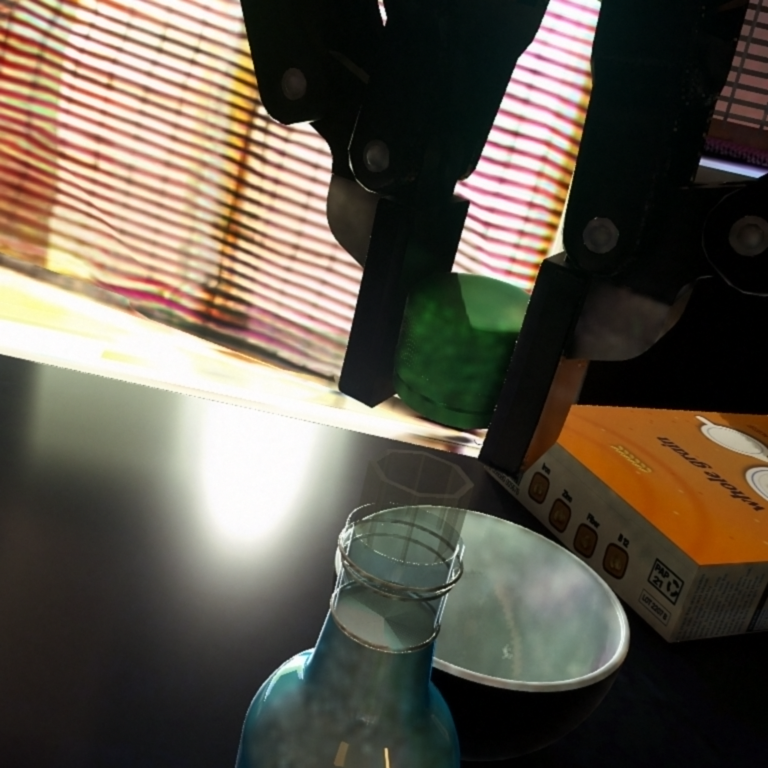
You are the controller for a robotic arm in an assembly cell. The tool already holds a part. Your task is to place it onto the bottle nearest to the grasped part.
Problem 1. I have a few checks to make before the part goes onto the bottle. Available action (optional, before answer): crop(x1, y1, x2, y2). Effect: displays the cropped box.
crop(260, 250, 560, 550)
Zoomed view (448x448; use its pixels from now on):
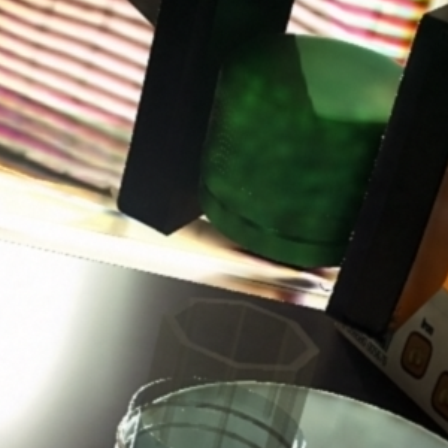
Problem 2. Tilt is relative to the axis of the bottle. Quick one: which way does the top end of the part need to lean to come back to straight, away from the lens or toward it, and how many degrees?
Away from the lens, 13°
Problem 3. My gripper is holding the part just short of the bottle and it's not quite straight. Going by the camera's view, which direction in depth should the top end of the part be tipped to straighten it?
Away from the camera
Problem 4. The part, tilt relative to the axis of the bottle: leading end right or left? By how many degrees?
right, 1°
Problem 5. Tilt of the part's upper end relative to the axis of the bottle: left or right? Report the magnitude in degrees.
left, 1°
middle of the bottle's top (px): (241, 332)
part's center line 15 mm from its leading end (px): (322, 103)
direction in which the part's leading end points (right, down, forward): [-0.16, 0.84, 0.53]
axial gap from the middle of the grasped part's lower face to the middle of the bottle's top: 18.0 mm
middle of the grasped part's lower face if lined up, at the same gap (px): (274, 204)
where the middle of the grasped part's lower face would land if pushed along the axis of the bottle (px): (262, 336)
